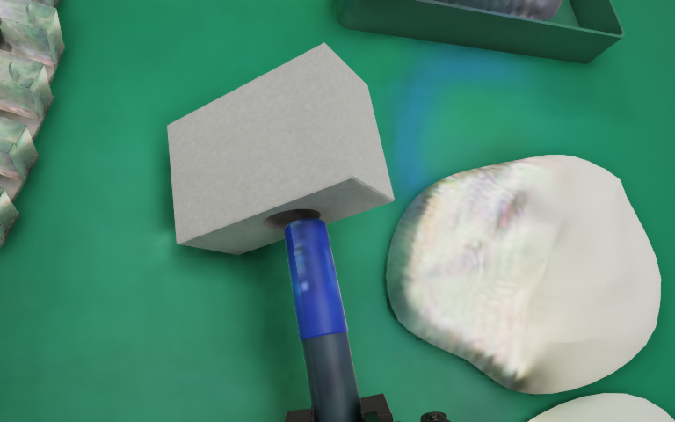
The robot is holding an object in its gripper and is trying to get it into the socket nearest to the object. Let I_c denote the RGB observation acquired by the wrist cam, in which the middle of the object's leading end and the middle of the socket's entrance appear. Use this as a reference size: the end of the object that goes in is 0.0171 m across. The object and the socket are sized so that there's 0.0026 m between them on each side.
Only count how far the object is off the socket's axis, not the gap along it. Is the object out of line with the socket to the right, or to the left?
right
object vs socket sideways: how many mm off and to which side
4 mm, right
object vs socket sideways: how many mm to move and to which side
4 mm, left
